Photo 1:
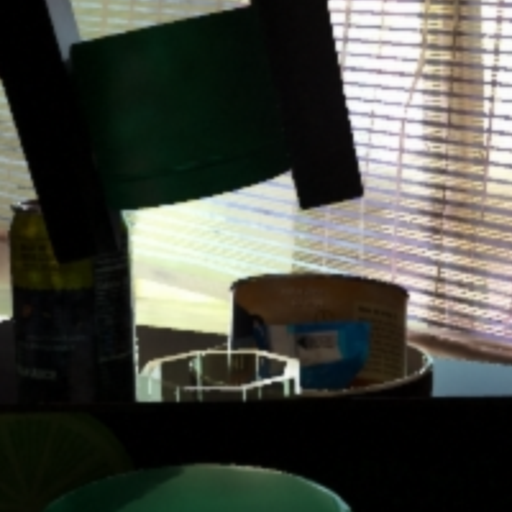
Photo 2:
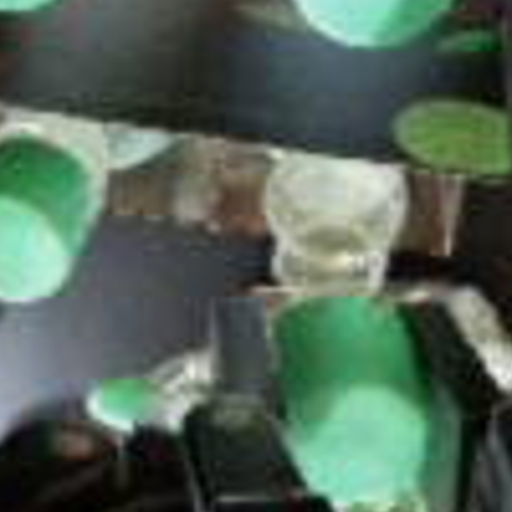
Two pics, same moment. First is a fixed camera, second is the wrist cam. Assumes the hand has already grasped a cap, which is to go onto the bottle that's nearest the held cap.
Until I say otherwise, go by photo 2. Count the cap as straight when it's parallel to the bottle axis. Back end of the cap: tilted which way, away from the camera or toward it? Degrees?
Toward the camera, 3°

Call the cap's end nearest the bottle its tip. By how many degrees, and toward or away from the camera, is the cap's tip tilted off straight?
3 degrees, away from the camera.

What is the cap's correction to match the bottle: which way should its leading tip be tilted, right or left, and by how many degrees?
Right, 10 degrees

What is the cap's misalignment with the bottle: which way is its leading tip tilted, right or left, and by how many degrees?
Left, 10 degrees

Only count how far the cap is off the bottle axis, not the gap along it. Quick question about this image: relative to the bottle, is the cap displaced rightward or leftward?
It's displaced rightward.

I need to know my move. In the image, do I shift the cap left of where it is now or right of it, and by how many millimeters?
Left of it, 2 mm

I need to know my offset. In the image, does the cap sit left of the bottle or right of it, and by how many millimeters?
Right of it, 2 mm
